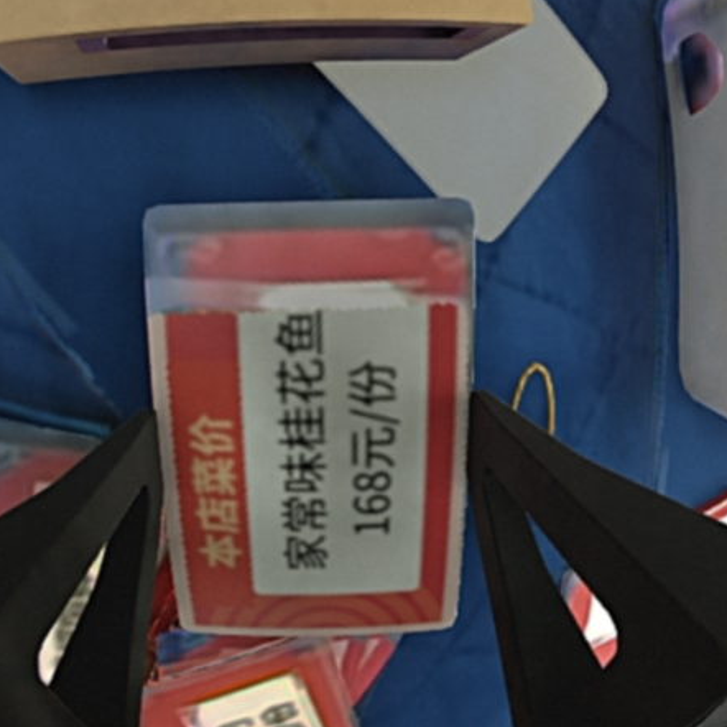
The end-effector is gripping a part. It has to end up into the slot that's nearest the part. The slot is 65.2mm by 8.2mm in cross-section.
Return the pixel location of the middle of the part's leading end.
(307, 200)
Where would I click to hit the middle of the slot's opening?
(292, 33)
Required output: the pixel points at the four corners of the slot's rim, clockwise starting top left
(103, 38), (467, 27), (449, 38), (108, 50)
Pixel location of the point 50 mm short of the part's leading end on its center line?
(313, 463)
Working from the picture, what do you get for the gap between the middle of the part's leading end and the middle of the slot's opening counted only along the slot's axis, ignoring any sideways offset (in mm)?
29.8 mm
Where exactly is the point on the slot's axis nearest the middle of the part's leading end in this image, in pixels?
(306, 200)
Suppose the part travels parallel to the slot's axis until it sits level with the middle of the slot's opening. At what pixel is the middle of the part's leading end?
(293, 37)
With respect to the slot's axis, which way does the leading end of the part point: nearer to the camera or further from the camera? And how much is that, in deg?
Further, 1°
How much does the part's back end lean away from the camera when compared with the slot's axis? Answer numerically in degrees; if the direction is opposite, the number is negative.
-1
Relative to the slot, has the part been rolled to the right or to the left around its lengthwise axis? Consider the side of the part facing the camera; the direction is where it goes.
Left
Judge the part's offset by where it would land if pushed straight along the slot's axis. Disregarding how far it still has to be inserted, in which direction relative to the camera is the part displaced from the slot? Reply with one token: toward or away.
away
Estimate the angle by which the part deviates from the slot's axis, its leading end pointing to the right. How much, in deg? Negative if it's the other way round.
4
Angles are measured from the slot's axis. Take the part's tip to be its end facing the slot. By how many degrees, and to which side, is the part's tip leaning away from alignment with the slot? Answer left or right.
4 degrees, right
